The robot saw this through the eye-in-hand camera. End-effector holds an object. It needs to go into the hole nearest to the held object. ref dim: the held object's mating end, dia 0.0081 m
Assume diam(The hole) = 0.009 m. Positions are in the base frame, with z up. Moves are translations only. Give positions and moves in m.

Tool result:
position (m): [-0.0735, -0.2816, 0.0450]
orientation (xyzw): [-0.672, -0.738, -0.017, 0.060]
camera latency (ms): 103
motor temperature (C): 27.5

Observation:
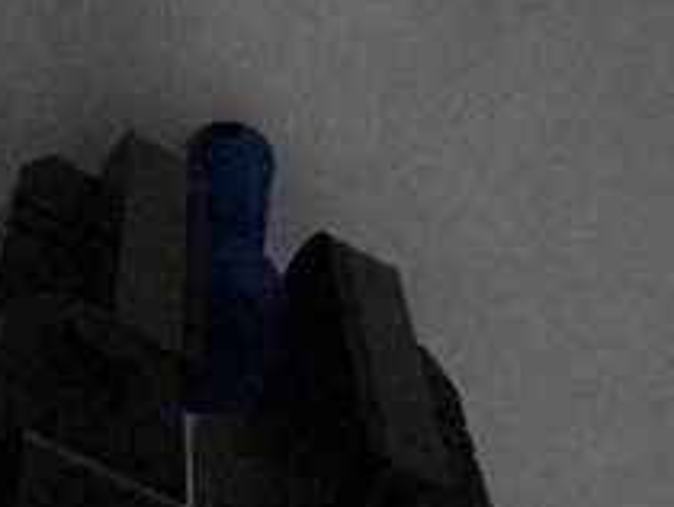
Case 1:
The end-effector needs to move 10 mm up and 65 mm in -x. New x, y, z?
[-0.1385, -0.2816, 0.0550]
